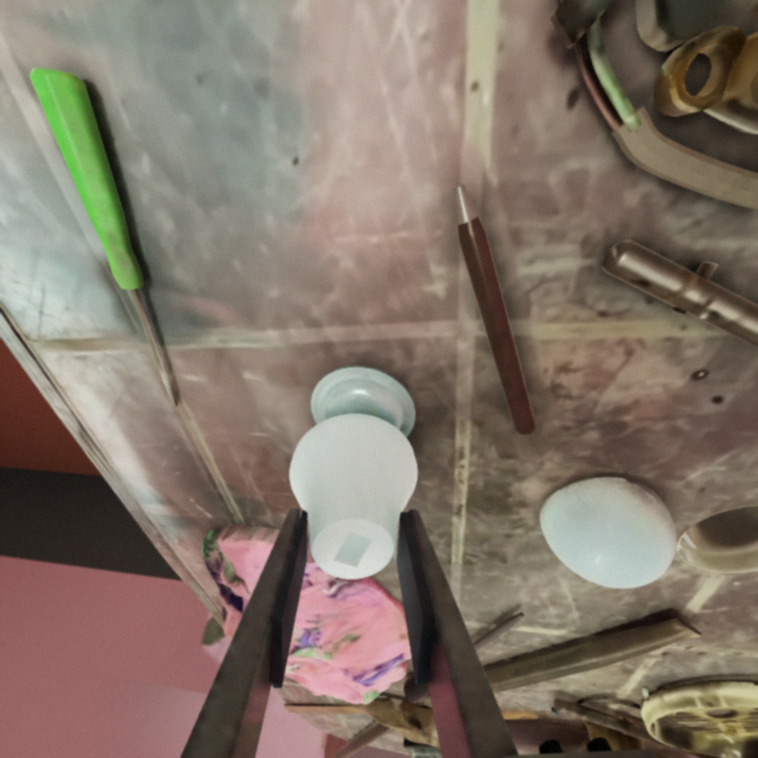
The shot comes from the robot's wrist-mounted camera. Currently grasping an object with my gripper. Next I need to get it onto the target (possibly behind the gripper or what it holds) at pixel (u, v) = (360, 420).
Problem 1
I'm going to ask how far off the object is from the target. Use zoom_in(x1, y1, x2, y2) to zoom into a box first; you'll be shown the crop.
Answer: zoom_in(170, 270, 490, 590)
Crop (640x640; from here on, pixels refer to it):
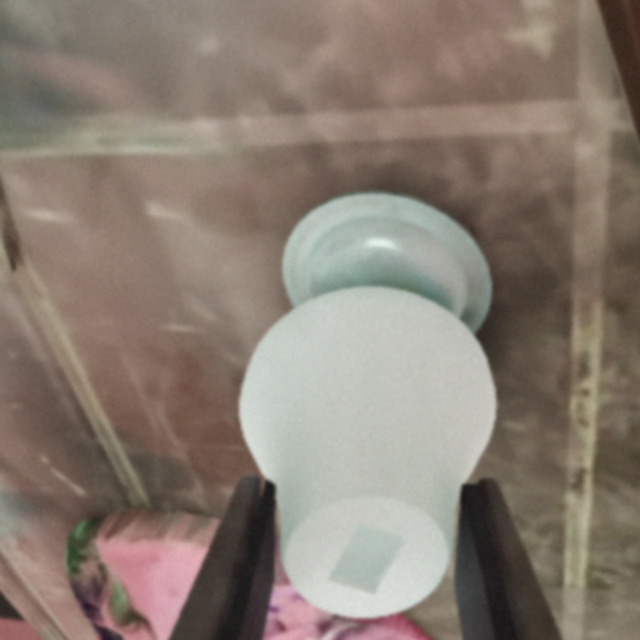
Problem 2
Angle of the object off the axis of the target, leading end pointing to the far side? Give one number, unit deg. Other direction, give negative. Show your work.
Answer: Leading end at [369, 392]
30 mm back along its center line: [368, 486]
If it were straight, that would be at [339, 504]
The difference has a component of 20.7 px to the near side
At about 3.05 px/mm, that's 20.7 / 3.05 = 6.8 mm
Its rear end leans asin(6.8 / 30) = 13° that way, so its leading end points to the far side
Final answer: +13
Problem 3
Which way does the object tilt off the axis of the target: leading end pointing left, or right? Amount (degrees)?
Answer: Left, 8 deg
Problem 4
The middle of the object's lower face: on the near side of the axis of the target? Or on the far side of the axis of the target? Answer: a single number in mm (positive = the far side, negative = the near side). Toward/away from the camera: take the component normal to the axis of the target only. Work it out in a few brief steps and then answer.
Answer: Leading end at [369, 392], target at [381, 299]
Gap along the axis ≈ 8.8 mm
Pushed straight on, it lands at [377, 365]
Its miss has a component of 64.5 px to the far side
Scale that way ≈ 3.06 px/mm
Offset = 64.5 / 3.06 = 21.1 mm
Final answer: +21.1
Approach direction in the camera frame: [0.14, -0.53, 0.84]
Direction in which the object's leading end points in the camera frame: [-0.06, -0.36, 0.93]
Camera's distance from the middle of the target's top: 15.4 cm
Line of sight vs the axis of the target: 41 deg
